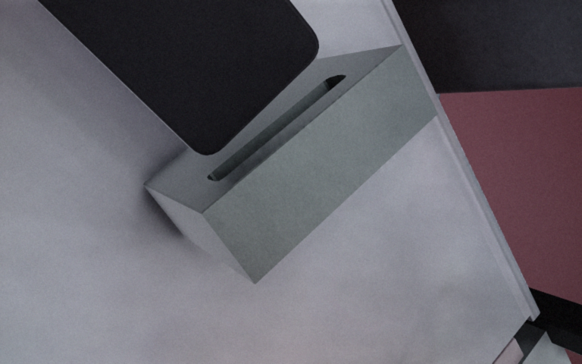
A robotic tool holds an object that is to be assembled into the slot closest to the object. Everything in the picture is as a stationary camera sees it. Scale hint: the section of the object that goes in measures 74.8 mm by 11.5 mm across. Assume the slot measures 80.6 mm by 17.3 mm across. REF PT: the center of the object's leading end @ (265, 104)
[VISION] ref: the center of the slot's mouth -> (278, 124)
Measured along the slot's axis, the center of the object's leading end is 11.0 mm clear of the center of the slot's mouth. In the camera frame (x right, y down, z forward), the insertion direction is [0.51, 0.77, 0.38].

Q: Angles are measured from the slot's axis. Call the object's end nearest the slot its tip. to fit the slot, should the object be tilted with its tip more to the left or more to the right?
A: left
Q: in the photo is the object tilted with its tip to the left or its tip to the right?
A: right
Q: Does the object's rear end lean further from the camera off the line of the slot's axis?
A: No
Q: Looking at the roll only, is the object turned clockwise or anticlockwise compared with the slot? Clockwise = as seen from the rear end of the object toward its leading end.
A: Clockwise
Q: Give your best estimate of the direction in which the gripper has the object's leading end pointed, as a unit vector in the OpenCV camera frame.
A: [0.64, 0.65, 0.41]
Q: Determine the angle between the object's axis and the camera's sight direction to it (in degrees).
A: 74
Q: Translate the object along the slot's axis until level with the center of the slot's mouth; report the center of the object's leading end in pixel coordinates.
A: (278, 124)
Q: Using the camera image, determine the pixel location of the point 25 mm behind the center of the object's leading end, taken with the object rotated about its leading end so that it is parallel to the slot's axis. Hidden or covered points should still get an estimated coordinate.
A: (235, 56)
